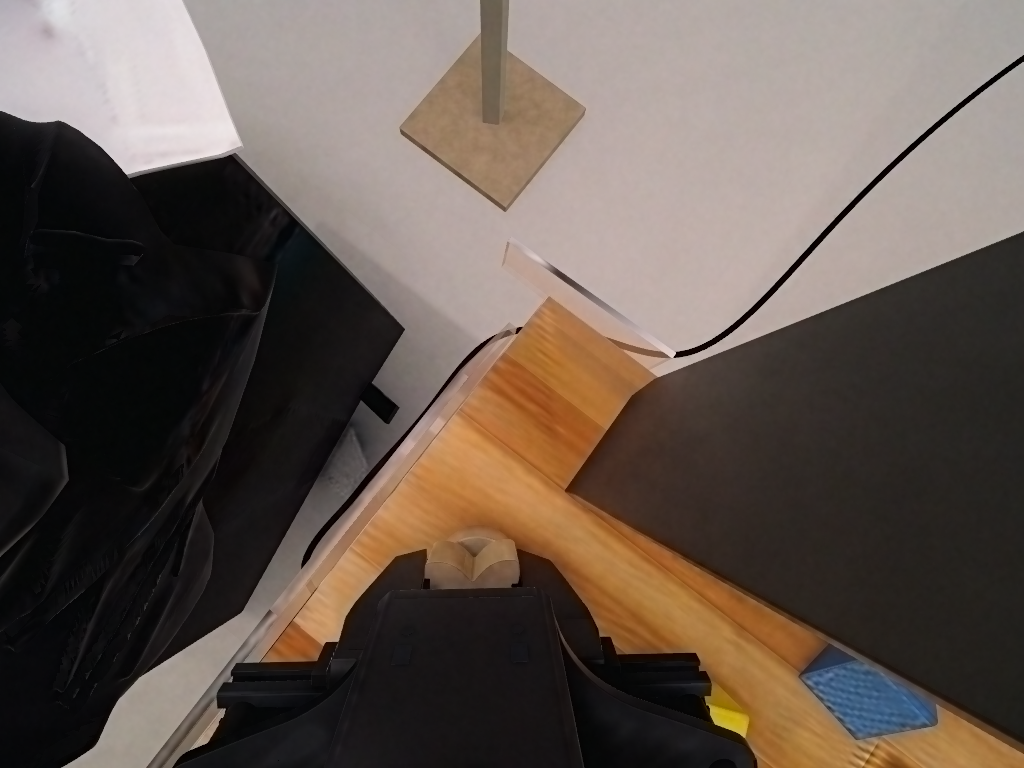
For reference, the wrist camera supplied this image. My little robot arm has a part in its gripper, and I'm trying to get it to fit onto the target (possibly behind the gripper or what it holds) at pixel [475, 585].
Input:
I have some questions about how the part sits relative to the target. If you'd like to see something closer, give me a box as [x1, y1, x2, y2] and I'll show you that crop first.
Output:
[360, 490, 540, 670]
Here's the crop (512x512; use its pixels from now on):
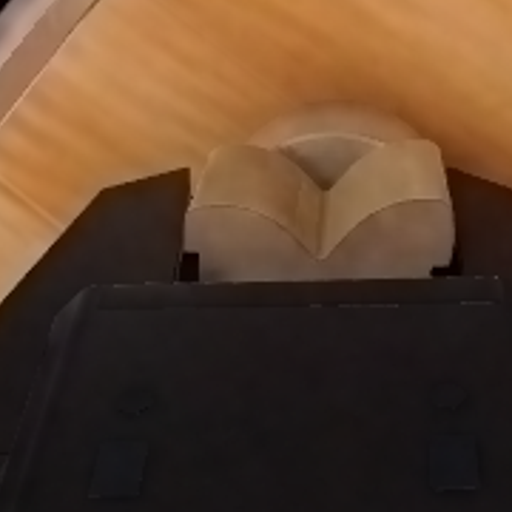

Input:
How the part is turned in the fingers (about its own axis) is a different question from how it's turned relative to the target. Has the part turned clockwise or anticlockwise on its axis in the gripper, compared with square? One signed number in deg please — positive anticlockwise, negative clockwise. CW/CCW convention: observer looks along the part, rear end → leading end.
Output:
1

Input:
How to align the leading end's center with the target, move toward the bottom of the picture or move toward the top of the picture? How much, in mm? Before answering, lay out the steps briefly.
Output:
Leading end at (326, 260), target at (329, 270)
Gap along the axis ≈ 3.7 mm
Pushed straight on, it lands at (327, 252)
Its miss has a component of 18.2 px toward the top of the picture
Scale that way ≈ 9.74 px/mm
Offset = 18.2 / 9.74 = 1.9 mm
Answer: Down, 1.9 mm

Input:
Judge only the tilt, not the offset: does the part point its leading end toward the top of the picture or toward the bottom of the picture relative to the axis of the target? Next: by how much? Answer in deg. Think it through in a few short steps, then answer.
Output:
Leading end at (326, 260)
10 mm back along its center line: (325, 288)
If it were straight, that would be at (324, 282)
The difference has a component of 6.8 px toward the bottom of the picture
At about 10.56 px/mm, that's 6.8 / 10.56 = 0.6 mm
Its rear end leans asin(0.6 / 10) = 3° that way, so its leading end points toward the top of the picture
Answer: Up, 3°
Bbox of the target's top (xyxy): [194, 133, 465, 410]
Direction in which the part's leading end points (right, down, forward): [-0.04, 0.06, 1.00]
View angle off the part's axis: 15°
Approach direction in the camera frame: [-0.04, 0.12, 0.99]
